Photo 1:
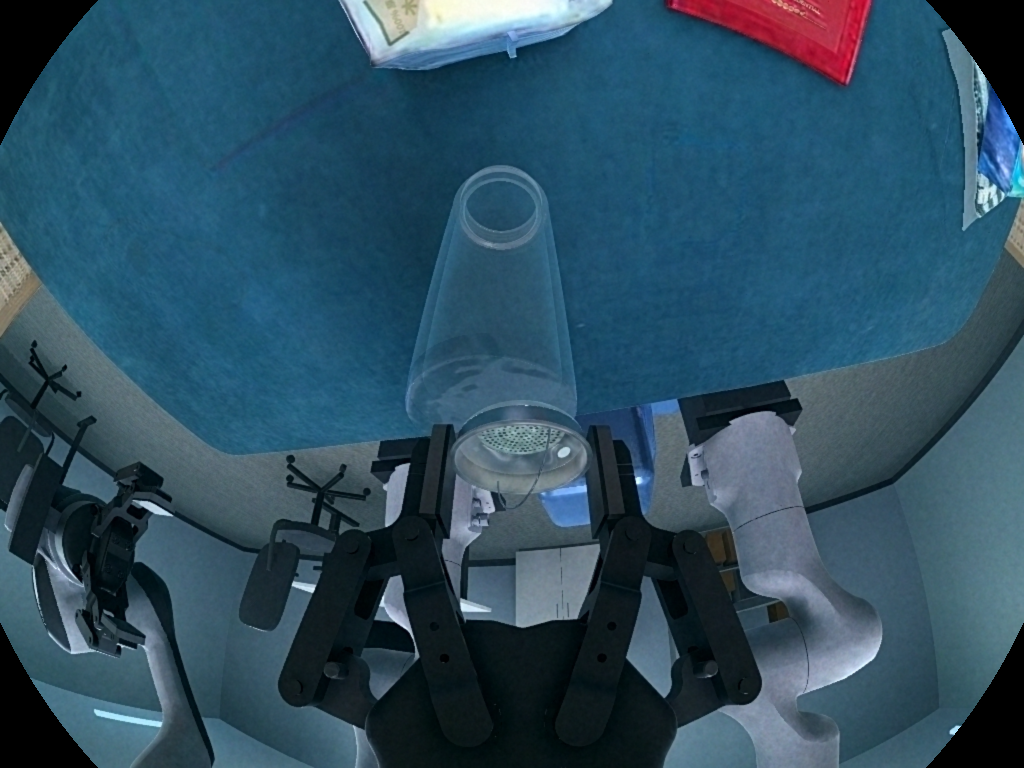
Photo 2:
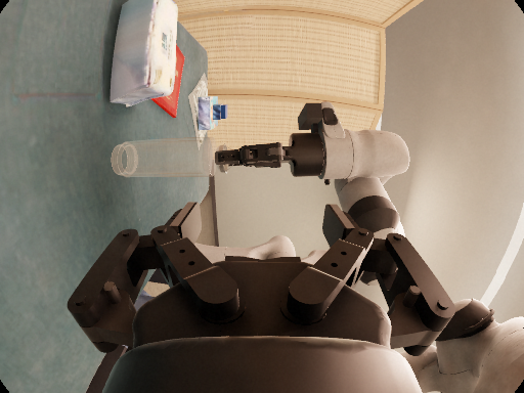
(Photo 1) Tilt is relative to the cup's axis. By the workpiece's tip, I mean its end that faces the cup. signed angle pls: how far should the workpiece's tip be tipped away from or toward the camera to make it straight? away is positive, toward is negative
-3°

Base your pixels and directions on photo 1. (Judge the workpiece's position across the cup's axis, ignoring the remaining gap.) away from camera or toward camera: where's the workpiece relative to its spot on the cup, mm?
away from camera, 3 mm

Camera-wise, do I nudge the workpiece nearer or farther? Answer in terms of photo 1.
nearer

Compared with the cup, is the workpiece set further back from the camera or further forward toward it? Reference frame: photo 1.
Further back

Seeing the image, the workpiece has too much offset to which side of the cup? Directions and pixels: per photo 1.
The right

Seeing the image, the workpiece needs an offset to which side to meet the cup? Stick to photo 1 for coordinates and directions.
The left

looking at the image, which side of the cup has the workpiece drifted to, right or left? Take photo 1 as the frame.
right
